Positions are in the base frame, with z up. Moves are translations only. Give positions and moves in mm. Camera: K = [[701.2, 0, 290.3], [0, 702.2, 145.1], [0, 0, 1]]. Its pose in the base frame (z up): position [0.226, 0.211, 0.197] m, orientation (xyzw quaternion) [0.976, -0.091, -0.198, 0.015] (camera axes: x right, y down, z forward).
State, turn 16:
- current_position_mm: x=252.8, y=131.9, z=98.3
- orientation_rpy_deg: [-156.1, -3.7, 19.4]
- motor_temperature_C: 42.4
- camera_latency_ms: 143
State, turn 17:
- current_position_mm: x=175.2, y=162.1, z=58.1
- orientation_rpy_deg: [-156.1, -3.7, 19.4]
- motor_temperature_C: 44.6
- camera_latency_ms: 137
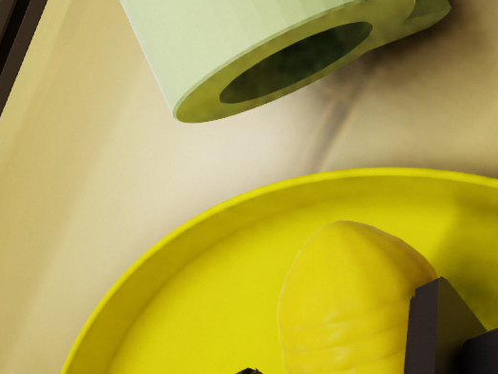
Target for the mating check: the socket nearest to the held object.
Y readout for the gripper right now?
162.1
